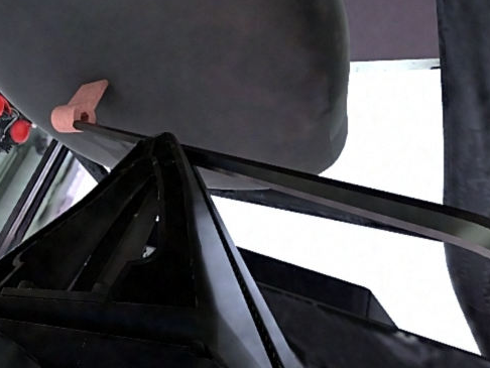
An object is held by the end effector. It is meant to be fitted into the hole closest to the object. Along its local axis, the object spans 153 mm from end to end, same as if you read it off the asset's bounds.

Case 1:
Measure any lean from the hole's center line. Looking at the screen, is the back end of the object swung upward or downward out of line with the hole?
downward
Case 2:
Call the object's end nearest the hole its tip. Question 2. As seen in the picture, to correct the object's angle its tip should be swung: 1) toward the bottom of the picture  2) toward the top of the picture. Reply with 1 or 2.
1
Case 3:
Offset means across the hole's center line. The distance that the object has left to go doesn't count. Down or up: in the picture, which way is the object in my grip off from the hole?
down
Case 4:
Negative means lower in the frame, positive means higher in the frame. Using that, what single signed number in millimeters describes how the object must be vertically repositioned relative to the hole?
+4 mm
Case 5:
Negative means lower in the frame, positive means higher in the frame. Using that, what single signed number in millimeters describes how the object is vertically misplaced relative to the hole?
-4 mm
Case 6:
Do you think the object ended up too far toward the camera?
Yes
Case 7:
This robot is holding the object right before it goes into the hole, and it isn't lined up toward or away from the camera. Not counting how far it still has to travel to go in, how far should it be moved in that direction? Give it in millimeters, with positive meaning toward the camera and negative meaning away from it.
-8 mm
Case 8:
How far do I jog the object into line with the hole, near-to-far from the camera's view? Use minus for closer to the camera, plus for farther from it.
+8 mm
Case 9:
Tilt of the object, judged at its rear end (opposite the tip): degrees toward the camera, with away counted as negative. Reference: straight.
13.7°
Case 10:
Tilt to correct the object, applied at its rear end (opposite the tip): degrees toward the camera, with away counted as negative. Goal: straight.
-13.7°
